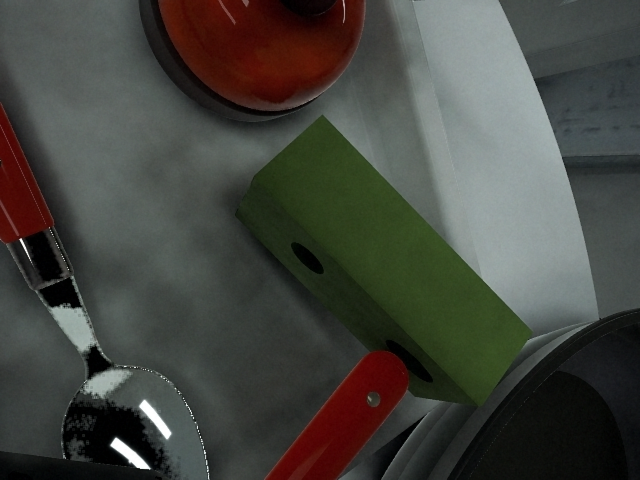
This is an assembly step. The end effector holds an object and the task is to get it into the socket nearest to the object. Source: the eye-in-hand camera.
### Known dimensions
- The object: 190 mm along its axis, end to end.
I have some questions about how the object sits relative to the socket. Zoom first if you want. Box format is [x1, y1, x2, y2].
[290, 250, 520, 480]
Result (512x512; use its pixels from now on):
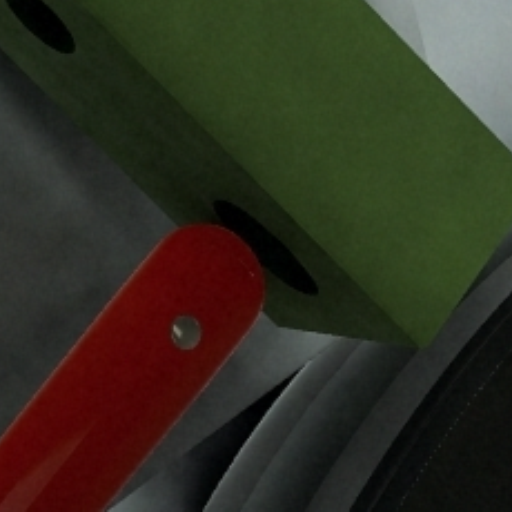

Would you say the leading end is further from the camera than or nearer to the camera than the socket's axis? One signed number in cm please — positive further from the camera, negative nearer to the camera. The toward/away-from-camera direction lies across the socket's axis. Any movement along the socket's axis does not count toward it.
0.39

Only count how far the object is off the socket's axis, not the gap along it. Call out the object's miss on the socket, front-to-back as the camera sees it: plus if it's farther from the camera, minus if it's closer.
+3.9 mm
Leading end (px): (240, 241)
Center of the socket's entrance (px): (264, 247)
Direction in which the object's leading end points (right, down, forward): [0.66, -0.66, 0.36]

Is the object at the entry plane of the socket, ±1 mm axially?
Yes
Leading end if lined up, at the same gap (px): (263, 249)
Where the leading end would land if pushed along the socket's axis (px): (242, 239)
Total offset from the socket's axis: 0.50 cm
